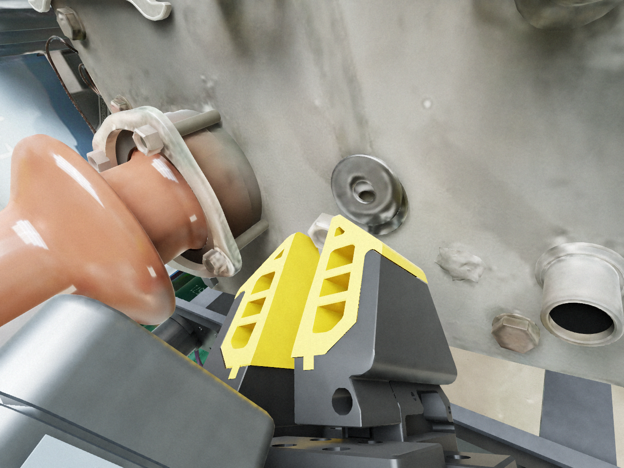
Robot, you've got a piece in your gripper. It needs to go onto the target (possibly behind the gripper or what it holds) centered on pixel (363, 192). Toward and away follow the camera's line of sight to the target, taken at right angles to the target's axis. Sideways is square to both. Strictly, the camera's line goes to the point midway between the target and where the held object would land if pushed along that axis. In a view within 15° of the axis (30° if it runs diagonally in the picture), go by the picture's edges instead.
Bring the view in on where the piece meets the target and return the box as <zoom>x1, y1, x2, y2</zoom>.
<zoom>210, 70, 420, 280</zoom>
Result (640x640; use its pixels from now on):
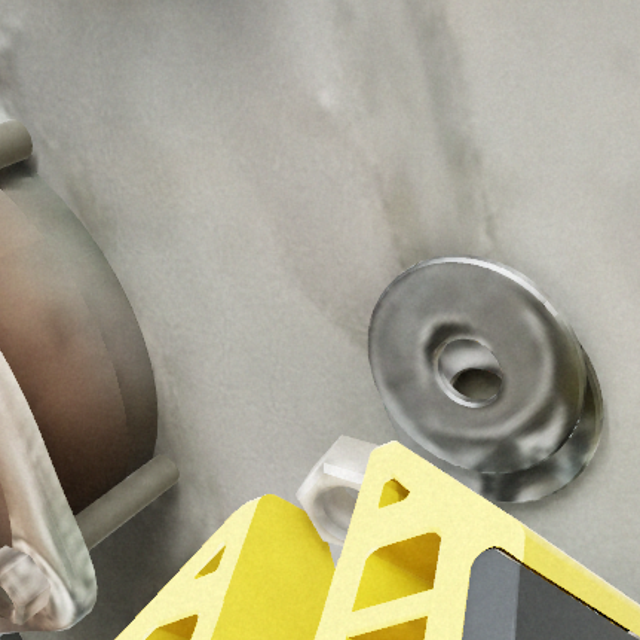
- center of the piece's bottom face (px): (367, 482)
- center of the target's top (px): (467, 372)
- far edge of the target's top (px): (405, 435)
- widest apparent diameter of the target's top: 238 px
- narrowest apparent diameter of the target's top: 193 px
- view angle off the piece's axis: 45 deg
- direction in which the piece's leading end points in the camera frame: [0.40, -0.63, 0.67]
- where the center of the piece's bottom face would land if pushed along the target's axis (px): (496, 352)
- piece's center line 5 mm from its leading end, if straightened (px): (350, 500)
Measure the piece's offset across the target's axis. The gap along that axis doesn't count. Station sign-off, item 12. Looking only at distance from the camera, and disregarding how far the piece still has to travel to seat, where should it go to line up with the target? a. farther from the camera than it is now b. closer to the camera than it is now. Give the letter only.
a
